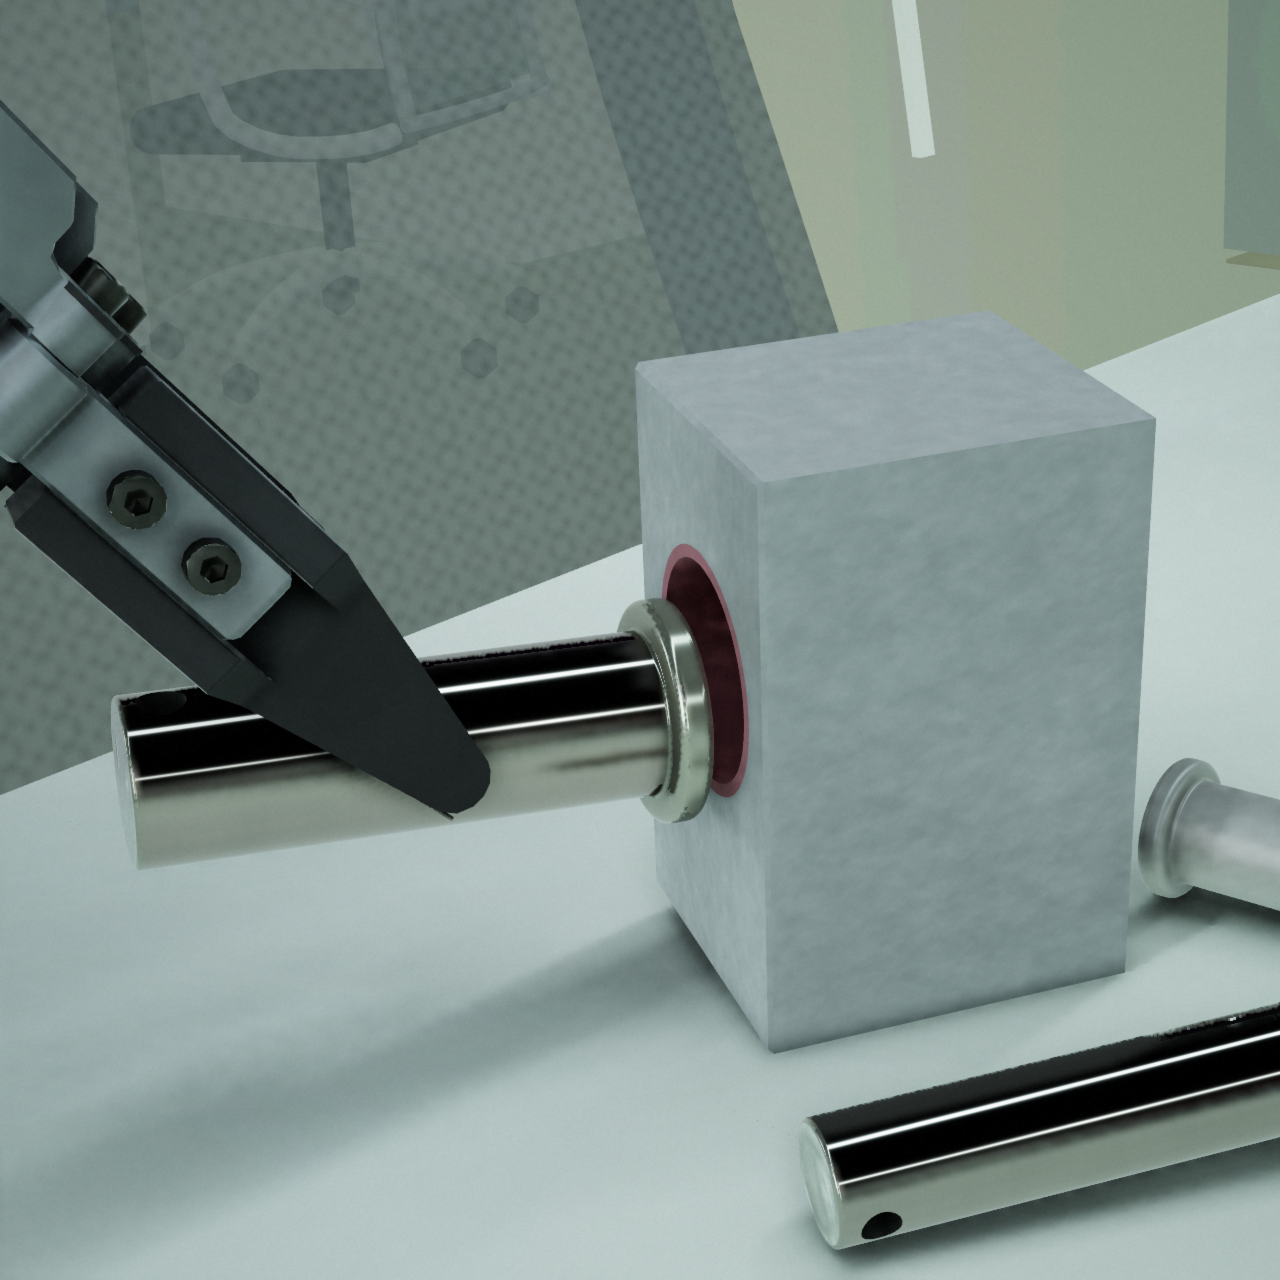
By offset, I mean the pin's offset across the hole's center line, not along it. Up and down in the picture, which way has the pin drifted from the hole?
Down

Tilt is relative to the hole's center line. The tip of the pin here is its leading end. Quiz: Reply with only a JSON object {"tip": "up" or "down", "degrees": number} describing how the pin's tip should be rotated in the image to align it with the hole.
{"tip": "up", "degrees": 3}

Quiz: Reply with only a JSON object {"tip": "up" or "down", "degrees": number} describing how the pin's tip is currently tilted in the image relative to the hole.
{"tip": "down", "degrees": 3}

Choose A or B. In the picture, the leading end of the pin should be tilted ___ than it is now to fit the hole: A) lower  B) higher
B

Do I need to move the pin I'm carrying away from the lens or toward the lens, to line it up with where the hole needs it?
I need to move it toward the lens.
